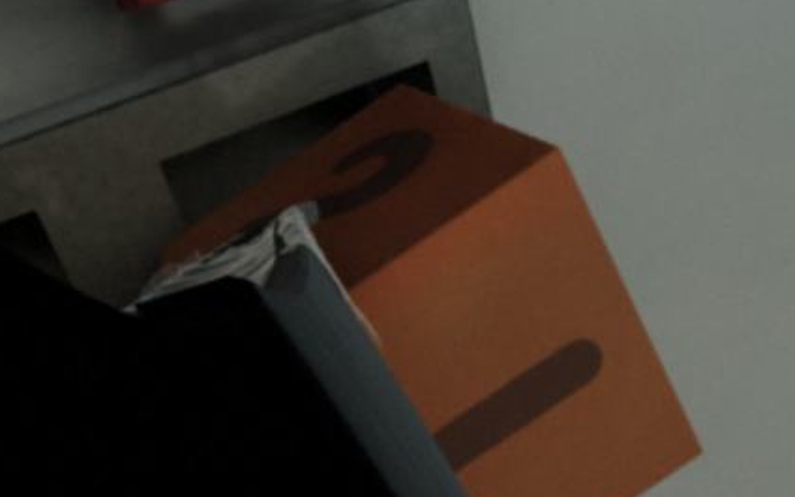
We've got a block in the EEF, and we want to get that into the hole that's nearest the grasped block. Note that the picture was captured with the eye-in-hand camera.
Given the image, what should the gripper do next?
Tilt the block's tail end 5.0 deg right and 2.6 deg up in the image, pivoting on its leading end. Turn it 15.1 deg clockwise, as seen from its tail end. Shift the block 4.6 mm up in the image. Then push it straight in.
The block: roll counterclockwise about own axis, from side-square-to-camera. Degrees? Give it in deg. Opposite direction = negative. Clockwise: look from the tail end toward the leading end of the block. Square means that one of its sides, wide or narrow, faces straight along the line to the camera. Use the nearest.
0.0
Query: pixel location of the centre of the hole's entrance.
(340, 240)
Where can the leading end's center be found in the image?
(354, 274)
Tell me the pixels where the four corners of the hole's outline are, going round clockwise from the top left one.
(158, 161), (428, 59), (486, 303), (259, 407)
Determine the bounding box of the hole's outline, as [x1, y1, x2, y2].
[158, 59, 486, 407]
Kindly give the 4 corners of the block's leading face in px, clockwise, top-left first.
(158, 247), (401, 80), (523, 297), (315, 438)
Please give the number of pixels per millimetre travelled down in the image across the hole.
5.1
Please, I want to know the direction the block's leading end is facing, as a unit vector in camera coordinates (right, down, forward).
[-0.22, -0.35, 0.91]
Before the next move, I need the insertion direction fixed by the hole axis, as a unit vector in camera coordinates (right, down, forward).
[-0.30, -0.30, 0.91]
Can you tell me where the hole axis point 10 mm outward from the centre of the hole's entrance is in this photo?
(359, 257)
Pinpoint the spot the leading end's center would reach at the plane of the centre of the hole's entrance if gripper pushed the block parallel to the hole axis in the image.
(343, 263)
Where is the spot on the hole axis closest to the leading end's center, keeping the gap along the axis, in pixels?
(352, 250)
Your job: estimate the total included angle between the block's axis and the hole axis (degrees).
5.6
